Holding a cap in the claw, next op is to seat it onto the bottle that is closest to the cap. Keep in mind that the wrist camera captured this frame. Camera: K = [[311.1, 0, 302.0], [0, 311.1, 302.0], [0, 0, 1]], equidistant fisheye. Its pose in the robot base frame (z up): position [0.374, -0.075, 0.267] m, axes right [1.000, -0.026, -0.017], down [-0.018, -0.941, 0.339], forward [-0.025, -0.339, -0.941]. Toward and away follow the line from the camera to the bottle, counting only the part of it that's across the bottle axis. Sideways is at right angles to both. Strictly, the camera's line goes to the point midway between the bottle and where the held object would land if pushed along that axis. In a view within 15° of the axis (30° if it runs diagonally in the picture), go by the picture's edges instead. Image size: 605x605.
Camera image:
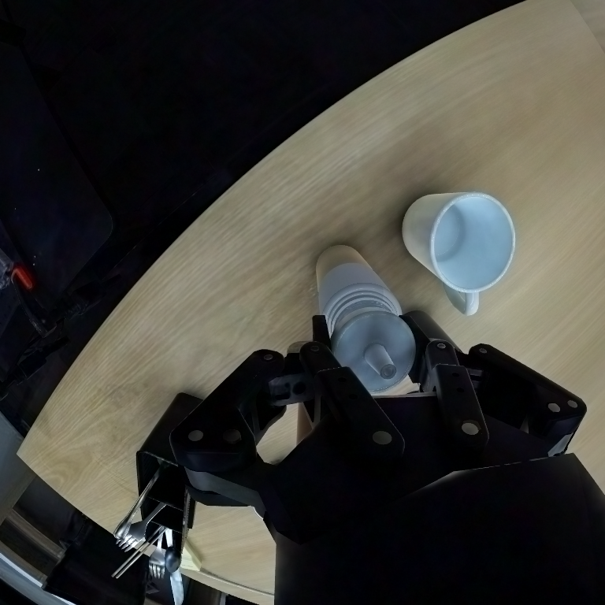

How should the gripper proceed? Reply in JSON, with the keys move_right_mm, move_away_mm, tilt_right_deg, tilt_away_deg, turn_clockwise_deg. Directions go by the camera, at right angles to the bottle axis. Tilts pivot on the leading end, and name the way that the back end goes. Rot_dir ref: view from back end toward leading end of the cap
{"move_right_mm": 1.0, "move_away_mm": 2.5, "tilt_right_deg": -6, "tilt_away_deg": 11, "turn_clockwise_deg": 0}

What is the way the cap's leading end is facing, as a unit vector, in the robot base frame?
[-0.02, -0.22, -0.98]

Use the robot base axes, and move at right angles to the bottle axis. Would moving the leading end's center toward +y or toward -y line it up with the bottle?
-y

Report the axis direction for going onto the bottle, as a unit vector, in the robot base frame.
[0.00, 0.00, -1.00]

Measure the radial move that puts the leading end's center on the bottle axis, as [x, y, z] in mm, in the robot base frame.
[1.8, -1.9, 0.0]
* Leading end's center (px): (370, 348)
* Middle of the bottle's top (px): (366, 333)
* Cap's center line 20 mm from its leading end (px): (380, 360)
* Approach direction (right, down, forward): [0.02, -0.34, 0.94]
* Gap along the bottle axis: 19.9 mm
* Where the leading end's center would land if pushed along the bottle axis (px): (363, 330)
